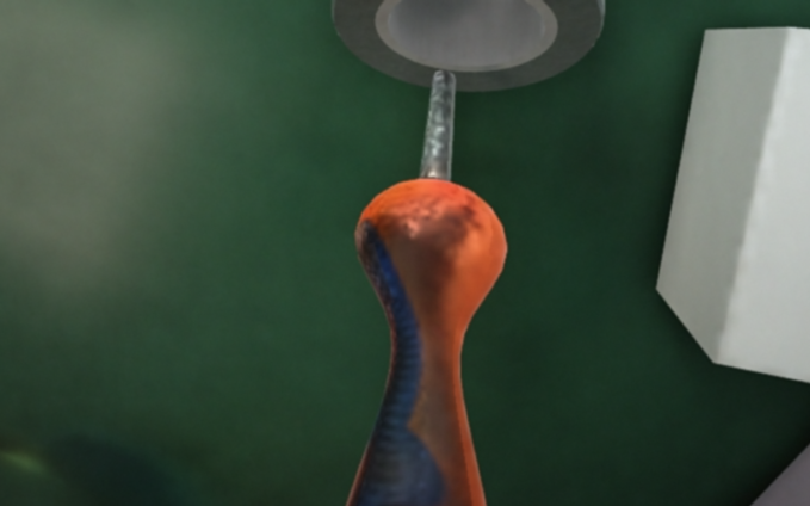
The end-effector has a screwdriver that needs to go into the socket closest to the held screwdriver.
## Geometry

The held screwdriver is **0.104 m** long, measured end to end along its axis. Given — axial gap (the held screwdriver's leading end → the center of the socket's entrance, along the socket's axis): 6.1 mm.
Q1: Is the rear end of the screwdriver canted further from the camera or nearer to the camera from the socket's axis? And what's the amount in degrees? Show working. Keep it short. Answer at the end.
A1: If it were straight, the screwdriver would be seen about 62° from end-on
It's seen about 63° from end-on
Its rear end leans 63 - 62 = 1° further from the camera, so its leading end points nearer to the camera
Answer: 1° further
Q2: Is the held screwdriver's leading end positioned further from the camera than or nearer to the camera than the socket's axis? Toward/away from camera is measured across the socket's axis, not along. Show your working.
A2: Leading end at (444, 74), socket at (465, 29)
Gap along the axis ≈ 6.1 mm
Pushed straight in, it lands at (446, 34)
Its miss has a component of 6.3 px further from the camera
Scale that way ≈ 3.87 px/mm
Offset = 6.3 / 3.87 = 1.6 mm
Answer: further
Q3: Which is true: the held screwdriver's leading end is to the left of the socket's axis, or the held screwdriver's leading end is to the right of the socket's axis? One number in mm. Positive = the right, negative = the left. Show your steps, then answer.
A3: Leading end at (444, 74), socket at (465, 29)
Gap along the axis ≈ 6.1 mm
Pushed straight in, it lands at (446, 34)
Its miss has a component of 18.9 px to the left
Scale that way ≈ 7.11 px/mm
Offset = 18.9 / 7.11 = 2.7 mm
Answer: -2.7
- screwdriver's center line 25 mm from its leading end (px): (432, 246)
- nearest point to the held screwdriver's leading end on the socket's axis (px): (463, 69)
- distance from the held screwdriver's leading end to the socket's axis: 3.1 mm
